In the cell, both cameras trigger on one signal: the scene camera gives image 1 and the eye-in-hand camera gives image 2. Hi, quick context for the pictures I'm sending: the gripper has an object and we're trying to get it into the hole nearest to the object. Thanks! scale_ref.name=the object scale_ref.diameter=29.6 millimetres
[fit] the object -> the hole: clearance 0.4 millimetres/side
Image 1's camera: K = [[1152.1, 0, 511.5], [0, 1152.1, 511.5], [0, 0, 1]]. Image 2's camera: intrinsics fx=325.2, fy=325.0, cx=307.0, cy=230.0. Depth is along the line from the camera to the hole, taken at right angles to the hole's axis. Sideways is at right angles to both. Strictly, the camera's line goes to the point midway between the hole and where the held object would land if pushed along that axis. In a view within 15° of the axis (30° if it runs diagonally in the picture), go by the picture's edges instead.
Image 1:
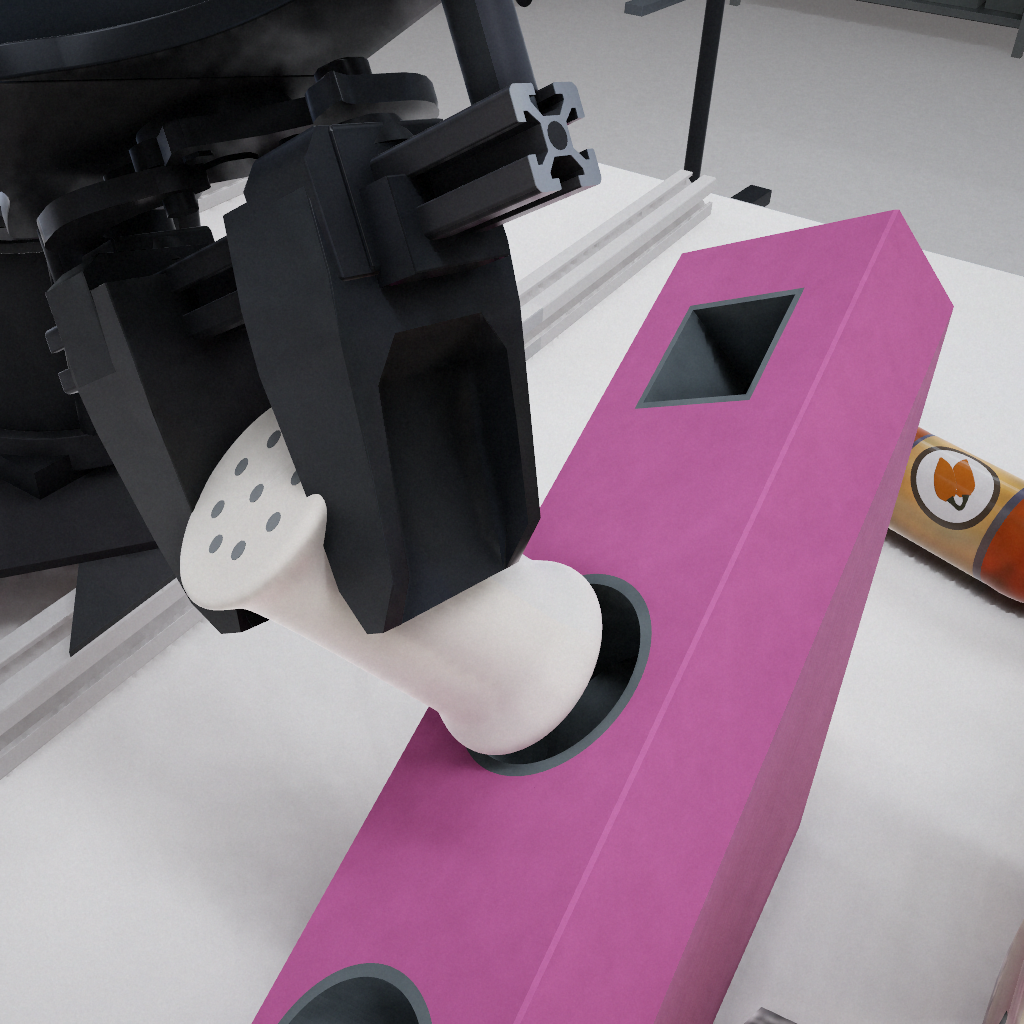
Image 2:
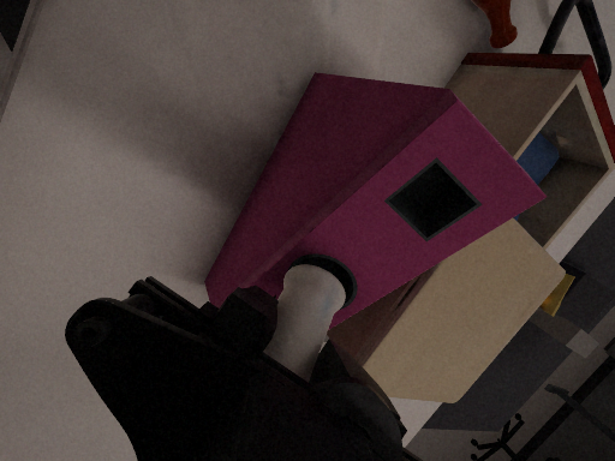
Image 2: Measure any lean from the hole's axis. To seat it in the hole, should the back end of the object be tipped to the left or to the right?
right
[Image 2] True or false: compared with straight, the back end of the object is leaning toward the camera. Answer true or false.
false
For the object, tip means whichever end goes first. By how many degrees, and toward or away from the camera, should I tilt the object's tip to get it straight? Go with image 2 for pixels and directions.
8 degrees, away from the camera.
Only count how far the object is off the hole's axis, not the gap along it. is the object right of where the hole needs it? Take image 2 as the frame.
no
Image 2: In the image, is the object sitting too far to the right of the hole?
No
